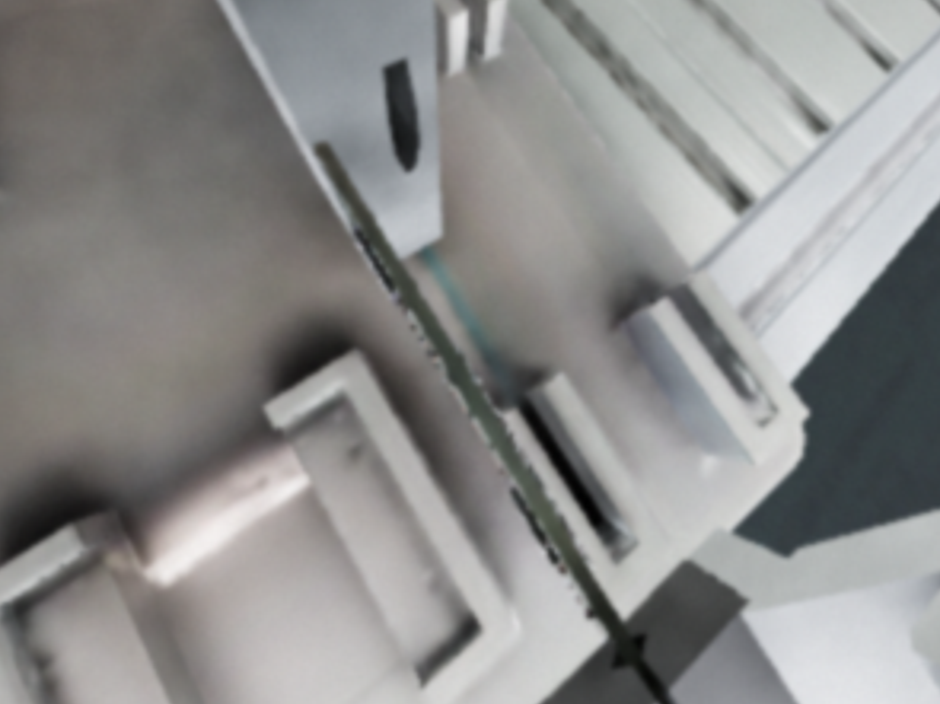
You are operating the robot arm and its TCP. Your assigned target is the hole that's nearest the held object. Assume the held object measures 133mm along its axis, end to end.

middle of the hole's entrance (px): [404, 126]
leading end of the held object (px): [341, 189]
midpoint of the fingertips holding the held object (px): [647, 690]
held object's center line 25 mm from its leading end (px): [438, 350]
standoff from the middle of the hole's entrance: 1.5 mm
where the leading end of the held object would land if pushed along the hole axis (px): [335, 180]
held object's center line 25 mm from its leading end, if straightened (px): [438, 350]

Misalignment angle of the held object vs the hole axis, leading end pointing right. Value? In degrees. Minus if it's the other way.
0.0

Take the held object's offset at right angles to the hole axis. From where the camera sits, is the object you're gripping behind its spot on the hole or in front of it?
Behind

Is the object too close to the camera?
No.

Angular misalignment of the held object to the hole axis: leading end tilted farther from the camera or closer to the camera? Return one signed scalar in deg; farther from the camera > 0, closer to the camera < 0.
-0.3
